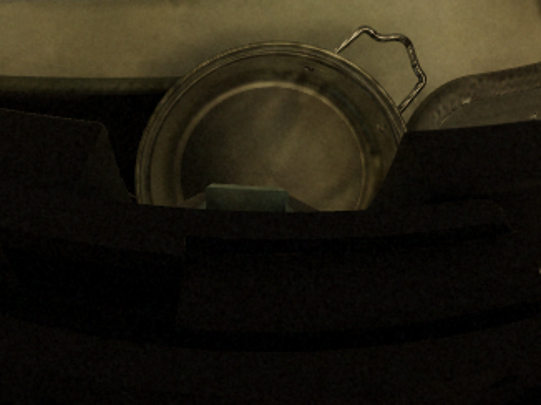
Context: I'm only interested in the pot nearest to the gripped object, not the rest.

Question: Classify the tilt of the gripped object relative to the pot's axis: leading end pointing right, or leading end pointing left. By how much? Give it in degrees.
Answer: Can't tell exactly from this view: somewhere between 22° left and 53° right. I'd look again from closer, or from another side.
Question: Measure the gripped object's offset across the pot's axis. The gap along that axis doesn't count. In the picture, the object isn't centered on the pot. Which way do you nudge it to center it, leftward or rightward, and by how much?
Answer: Rightward, 11 mm
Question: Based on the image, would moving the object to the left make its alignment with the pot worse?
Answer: Yes
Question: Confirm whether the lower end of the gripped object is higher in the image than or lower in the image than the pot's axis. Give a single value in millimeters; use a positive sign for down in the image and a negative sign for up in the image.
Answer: 14
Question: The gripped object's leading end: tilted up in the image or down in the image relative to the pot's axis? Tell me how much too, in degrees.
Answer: Unclear from this view: probably between 31° up and 44° down. A closer look or another angle would help.
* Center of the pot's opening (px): (278, 177)
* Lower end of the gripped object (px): (245, 219)
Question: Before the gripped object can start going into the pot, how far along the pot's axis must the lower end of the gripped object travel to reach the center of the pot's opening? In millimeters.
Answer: Can't tell exactly when looking along the axis: probably 0 to 12 mm. A side view would settle it.
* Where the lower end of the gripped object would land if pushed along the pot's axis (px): (245, 216)
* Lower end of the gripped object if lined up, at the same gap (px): (279, 178)
